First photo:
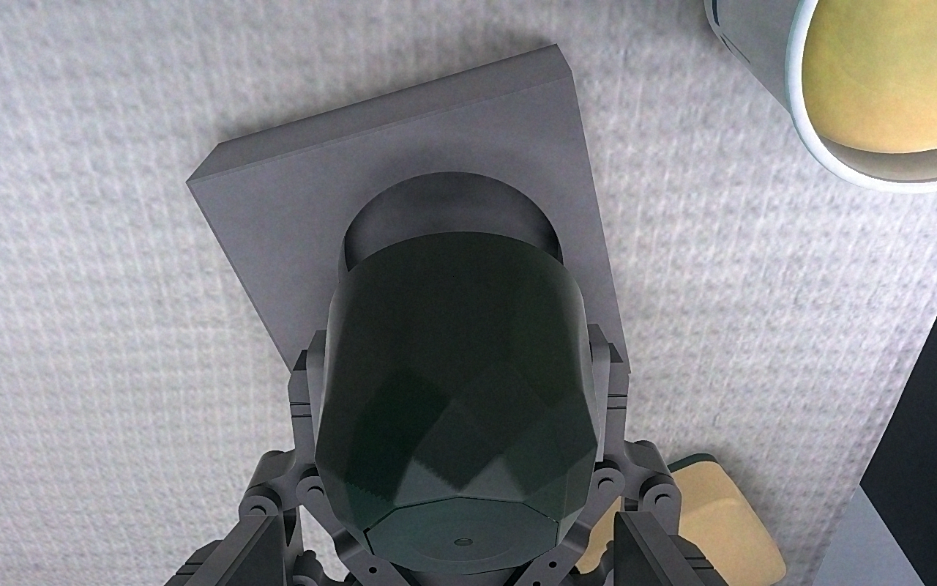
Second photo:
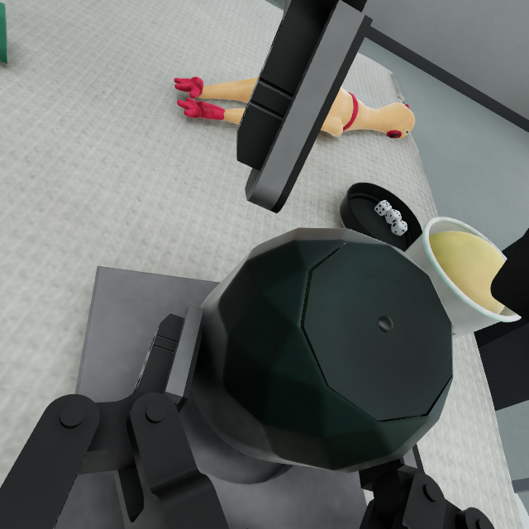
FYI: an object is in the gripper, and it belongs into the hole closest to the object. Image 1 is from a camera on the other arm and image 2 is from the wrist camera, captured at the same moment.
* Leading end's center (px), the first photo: (457, 322)
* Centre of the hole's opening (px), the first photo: (451, 277)
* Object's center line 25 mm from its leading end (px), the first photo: (459, 393)
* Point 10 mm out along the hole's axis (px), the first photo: (451, 293)
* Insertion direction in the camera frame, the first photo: [-0.01, -0.54, 0.84]
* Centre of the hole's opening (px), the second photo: (245, 387)
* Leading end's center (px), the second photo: (280, 355)
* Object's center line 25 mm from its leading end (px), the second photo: (308, 346)
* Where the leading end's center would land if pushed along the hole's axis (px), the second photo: (250, 382)
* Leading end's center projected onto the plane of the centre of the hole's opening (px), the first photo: (457, 269)
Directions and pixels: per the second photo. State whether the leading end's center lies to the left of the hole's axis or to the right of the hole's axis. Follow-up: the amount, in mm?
2.6 mm right
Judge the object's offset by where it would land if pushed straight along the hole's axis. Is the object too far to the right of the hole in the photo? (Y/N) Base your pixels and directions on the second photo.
Y
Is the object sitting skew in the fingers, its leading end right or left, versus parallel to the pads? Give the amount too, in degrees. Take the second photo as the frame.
0.6 deg right
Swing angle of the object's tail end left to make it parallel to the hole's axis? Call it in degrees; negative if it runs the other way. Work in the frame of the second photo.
-1.7
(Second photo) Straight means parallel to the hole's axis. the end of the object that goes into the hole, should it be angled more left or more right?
left
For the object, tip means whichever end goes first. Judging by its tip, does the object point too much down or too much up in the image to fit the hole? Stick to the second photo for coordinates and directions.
up
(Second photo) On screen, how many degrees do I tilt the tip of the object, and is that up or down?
15.8°, down
